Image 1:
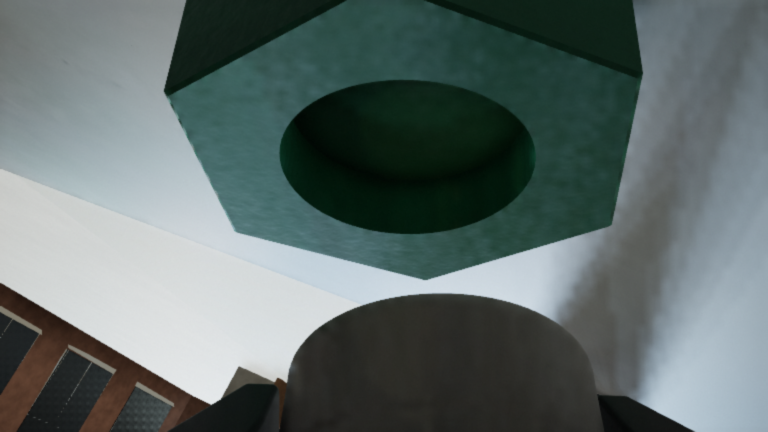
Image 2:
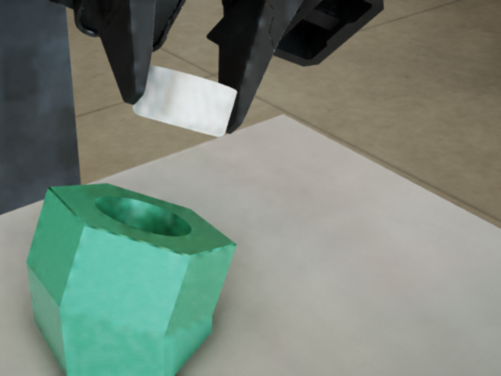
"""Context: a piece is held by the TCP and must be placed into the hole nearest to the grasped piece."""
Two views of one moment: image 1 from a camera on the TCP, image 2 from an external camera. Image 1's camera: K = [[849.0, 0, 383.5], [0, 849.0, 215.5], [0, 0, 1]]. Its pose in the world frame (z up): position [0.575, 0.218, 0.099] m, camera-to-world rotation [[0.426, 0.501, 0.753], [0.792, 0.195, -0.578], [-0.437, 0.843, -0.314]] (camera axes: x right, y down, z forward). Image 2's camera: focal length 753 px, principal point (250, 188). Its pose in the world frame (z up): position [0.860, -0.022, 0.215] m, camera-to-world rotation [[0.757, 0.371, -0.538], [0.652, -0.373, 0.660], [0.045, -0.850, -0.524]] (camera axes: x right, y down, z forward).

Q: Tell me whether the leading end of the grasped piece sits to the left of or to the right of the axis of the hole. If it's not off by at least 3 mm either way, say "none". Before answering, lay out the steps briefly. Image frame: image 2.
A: Leading end at (178, 126), hole at (144, 215)
Gap along the axis ≈ 36.7 mm
Pushed straight in, it lands at (150, 211)
Its miss has a component of 5.0 px to the right
Scale that way ≈ 2.53 px/mm
Offset = 5.0 / 2.53 = 2.0 mm
So: none
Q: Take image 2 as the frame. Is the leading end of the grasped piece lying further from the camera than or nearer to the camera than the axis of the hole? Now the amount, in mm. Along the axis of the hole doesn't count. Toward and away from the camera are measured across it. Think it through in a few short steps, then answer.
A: Image 2: leading end at (178, 126), hole at (144, 215)
Image 1: leading end at (439, 372), hole at (407, 167)
Let g be the gap along the axis, d the offset away from image 2's camera, and s the offset to the right in image 2
s ≈ 2.0 mm
In image 2 it looks 37.7 mm out along the axis: 0.96 g + 0.26 d = 37.7
In image 1 it looks 25.9 mm out along the axis: 0.81 g - 0.53 d + 0.24 s = 25.9
Solving: g = 37.0 mm, d = 8.5 mm
So: 8.5 mm further
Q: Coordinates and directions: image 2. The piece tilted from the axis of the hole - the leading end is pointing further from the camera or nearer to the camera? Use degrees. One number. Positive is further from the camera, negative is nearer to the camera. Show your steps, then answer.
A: If it were straight, the piece would be seen about 82° from end-on
It's seen about 90° from end-on
Its back end leans 90 - 82 = 8° further from the camera, so its leading end points nearer to the camera
So: -8
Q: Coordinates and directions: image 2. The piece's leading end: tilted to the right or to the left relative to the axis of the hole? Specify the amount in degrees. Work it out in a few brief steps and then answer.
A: Leading end at (178, 126)
10 mm back along its center line: (185, 101)
If it were straight, that would be at (186, 102)
The difference has a component of 1.3 px to the left
At about 2.56 px/mm, that's 1.3 / 2.56 = 0.5 mm
Its back end leans asin(0.5 / 10) = 3° that way, so its leading end points to the right
So: 3° right
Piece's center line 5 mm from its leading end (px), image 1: (440, 408)
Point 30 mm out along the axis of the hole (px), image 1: (399, 343)
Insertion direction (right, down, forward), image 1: [0.05, -0.84, 0.53]
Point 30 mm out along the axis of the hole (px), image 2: (167, 143)
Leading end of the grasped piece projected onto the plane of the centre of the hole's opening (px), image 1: (444, 142)
